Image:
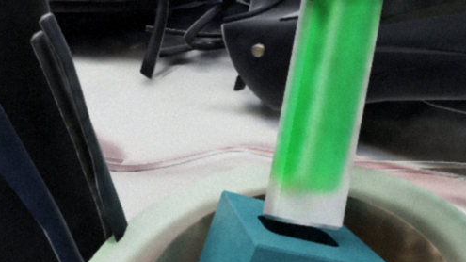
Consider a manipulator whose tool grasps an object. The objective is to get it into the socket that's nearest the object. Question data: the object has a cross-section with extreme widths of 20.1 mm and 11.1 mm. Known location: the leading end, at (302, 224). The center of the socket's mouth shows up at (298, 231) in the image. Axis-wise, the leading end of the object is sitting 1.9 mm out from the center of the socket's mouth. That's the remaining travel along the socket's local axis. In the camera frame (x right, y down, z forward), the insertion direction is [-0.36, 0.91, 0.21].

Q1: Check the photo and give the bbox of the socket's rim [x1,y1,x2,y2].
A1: [254, 213, 343, 249]

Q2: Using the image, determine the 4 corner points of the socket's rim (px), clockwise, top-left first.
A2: (254, 213), (324, 230), (343, 249), (268, 232)

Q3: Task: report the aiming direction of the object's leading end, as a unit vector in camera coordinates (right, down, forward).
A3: [-0.18, 0.98, 0.00]

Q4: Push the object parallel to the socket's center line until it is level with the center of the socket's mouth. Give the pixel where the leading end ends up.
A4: (299, 230)

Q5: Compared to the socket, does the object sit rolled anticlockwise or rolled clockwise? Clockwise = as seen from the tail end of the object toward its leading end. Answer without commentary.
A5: Anticlockwise

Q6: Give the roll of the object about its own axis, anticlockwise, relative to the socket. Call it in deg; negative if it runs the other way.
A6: 11

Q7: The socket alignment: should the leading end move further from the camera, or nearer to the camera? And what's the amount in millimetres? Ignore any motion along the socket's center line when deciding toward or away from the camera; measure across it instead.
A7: Nearer, 0.6 mm

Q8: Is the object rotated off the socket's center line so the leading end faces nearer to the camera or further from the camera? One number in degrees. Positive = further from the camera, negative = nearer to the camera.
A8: -12

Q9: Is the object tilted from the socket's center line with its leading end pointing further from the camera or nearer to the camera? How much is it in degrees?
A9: Nearer, 12°
